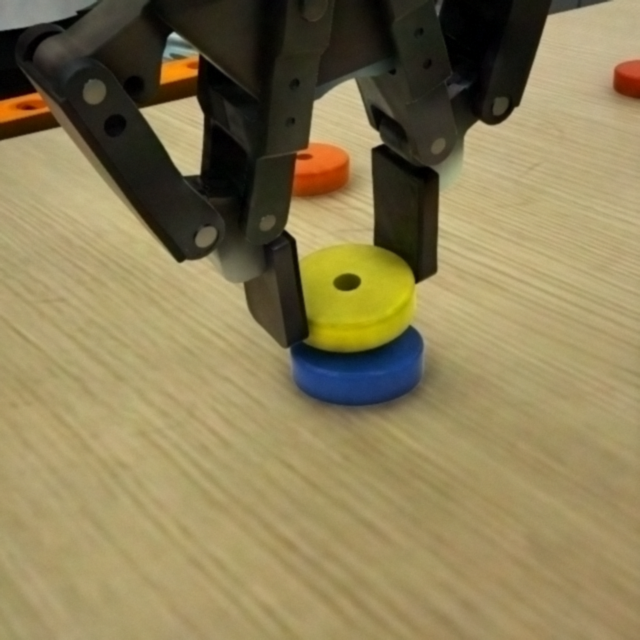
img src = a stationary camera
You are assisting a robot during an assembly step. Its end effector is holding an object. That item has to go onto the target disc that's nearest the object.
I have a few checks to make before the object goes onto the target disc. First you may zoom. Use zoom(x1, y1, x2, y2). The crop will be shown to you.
zoom(230, 200, 470, 440)
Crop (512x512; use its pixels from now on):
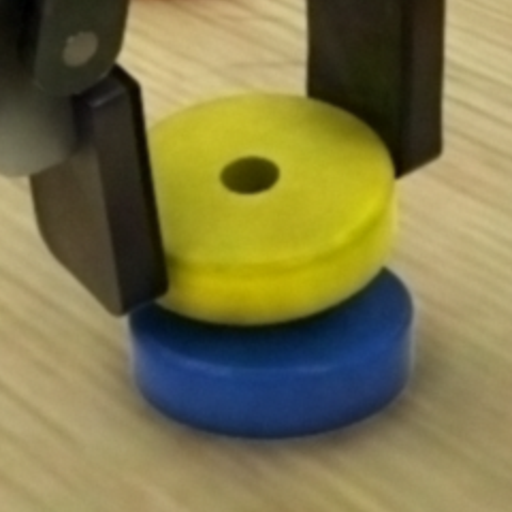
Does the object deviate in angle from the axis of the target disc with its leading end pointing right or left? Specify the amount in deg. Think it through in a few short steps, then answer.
Leading end at (257, 235)
10 mm back along its center line: (251, 176)
If it were straight, that would be at (254, 167)
The difference has a component of 3.8 px left
At about 7.74 px/mm, that's 3.8 / 7.74 = 0.5 mm
Its top leans asin(0.5 / 10) = 3° that way, so its leading end points right
=> 3° right
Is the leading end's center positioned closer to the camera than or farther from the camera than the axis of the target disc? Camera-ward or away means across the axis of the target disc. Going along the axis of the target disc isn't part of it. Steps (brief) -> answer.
Leading end at (257, 235), target disc at (270, 301)
Gap along the axis ≈ 6.7 mm
Pushed straight on, it lands at (258, 281)
Its miss has a component of 20.5 px farther from the camera
Scale that way ≈ 3.58 px/mm
Offset = 20.5 / 3.58 = 5.7 mm
=> farther
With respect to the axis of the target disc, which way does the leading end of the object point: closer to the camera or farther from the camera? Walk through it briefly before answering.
If it were straight, the object would be seen about 63° from end-on
It's seen about 50° from end-on
Its top leans 63 - 50 = 13° closer to the camera, so its leading end points farther from the camera
=> farther
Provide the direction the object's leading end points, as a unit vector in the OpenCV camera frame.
[0.09, 0.76, 0.64]
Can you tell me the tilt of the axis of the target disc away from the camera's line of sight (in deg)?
62
